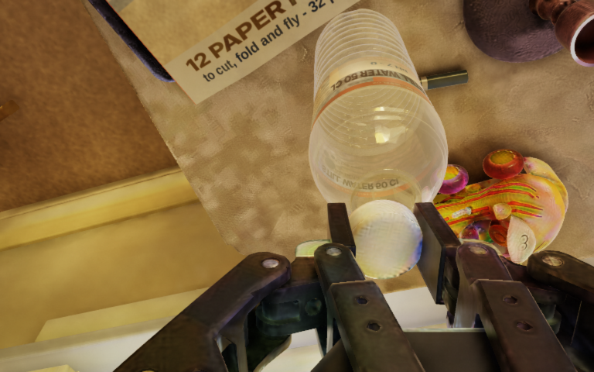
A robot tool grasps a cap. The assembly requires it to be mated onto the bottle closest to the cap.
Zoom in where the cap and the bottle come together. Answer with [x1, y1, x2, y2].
[310, 160, 460, 310]
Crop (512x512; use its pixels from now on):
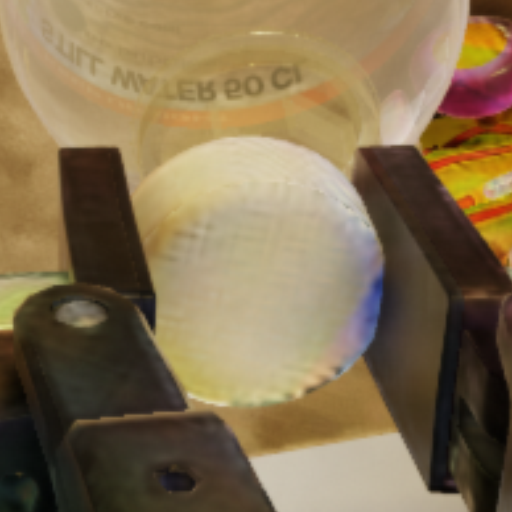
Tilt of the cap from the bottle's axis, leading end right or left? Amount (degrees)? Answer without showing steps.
Left, 5°
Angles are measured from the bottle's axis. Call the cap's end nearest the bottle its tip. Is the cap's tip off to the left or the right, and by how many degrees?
The left, 5°
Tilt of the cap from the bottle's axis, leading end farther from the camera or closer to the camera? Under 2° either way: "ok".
Farther
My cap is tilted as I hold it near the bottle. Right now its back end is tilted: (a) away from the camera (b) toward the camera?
b
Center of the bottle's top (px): (267, 207)
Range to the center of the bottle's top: 17.8 cm
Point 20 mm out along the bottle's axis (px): (290, 334)
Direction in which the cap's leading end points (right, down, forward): [0.00, -0.41, 0.91]
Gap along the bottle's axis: 6 mm
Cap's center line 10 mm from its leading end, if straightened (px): (249, 316)
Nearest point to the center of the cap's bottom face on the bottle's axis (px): (274, 245)
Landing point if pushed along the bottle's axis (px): (233, 213)
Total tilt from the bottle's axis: 13°
